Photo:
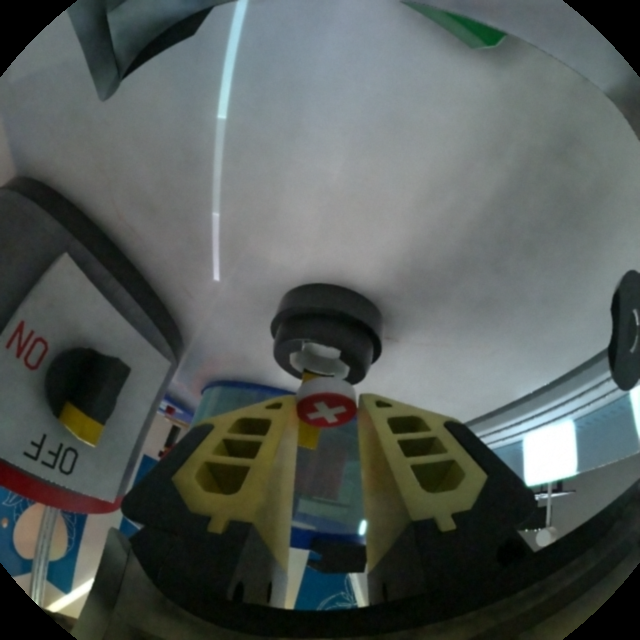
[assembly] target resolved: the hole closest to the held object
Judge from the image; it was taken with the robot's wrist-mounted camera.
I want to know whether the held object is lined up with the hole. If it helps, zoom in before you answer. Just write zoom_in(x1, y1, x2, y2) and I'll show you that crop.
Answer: zoom_in(240, 260, 400, 420)
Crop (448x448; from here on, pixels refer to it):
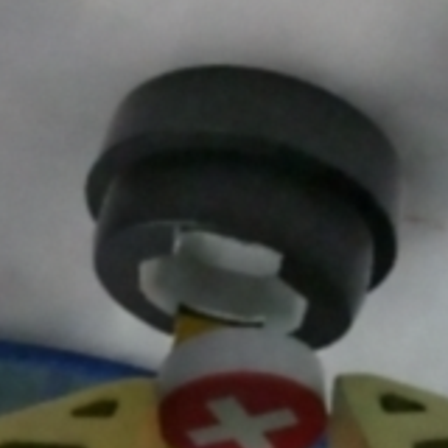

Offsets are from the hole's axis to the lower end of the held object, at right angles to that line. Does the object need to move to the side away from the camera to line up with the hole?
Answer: Yes

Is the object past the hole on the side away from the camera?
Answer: No

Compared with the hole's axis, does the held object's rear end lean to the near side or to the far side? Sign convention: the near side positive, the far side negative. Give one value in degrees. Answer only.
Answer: +16

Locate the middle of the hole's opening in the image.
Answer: (220, 294)

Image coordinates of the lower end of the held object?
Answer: (241, 377)

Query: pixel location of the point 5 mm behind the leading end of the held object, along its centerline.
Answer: (241, 408)

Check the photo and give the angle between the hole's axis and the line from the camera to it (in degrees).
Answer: 63

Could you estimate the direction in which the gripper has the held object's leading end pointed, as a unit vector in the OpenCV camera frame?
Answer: [0.00, -0.62, 0.78]

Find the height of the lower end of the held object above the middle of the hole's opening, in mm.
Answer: 15.7

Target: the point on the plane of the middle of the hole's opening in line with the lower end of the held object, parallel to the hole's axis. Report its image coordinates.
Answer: (264, 277)

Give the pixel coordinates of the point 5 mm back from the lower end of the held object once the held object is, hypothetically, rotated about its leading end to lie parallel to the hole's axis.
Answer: (233, 412)

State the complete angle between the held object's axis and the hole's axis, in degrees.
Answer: 19
